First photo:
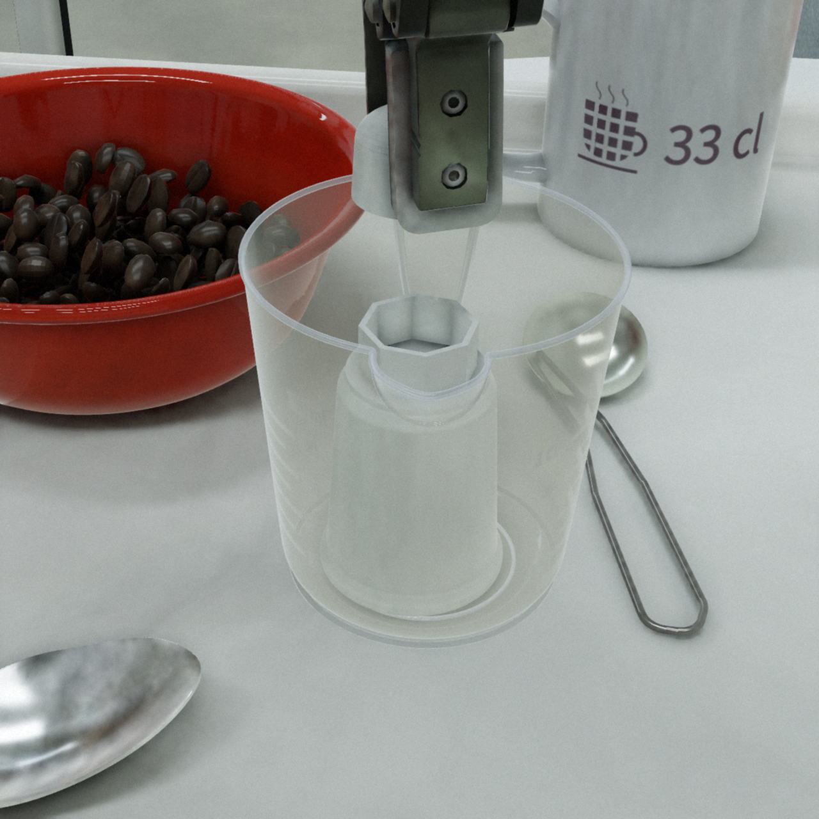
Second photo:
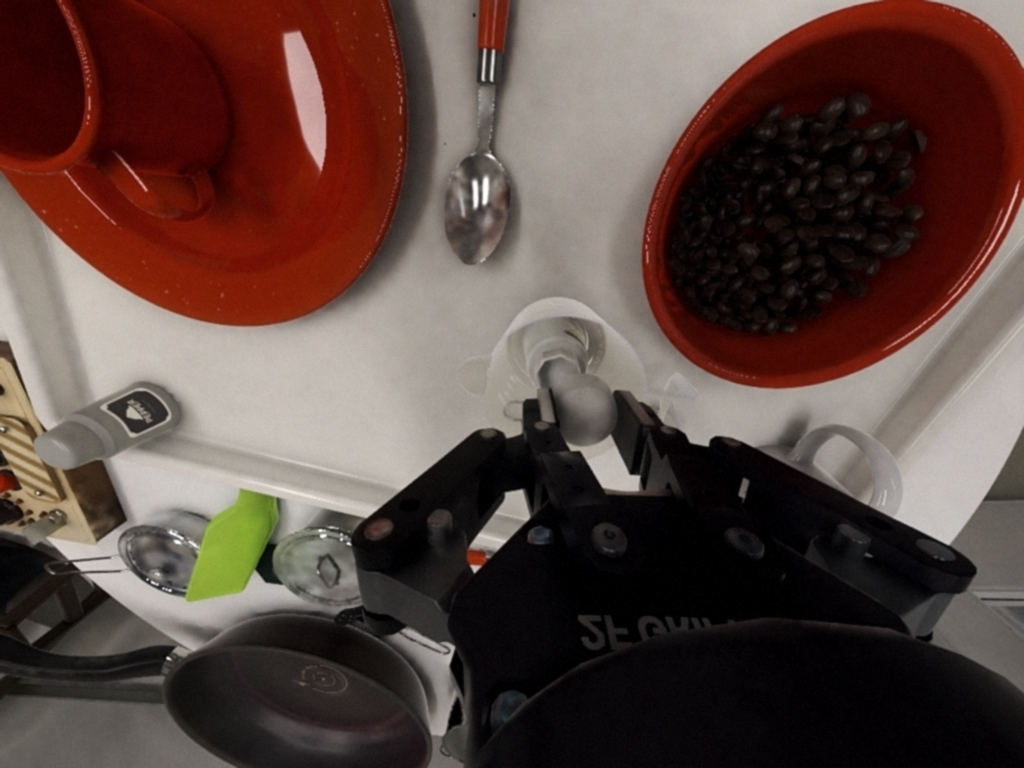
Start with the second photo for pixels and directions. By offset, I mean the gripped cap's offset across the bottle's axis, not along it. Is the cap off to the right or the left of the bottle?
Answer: It's off to the right.

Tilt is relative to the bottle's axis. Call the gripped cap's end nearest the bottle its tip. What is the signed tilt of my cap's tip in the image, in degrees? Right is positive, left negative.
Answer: -4°

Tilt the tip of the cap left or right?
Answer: Right

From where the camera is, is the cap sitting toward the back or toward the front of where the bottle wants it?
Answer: back

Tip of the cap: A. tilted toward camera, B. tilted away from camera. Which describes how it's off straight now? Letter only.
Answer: B

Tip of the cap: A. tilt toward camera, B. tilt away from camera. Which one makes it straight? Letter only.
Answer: A

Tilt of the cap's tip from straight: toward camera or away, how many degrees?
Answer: Away, 3°
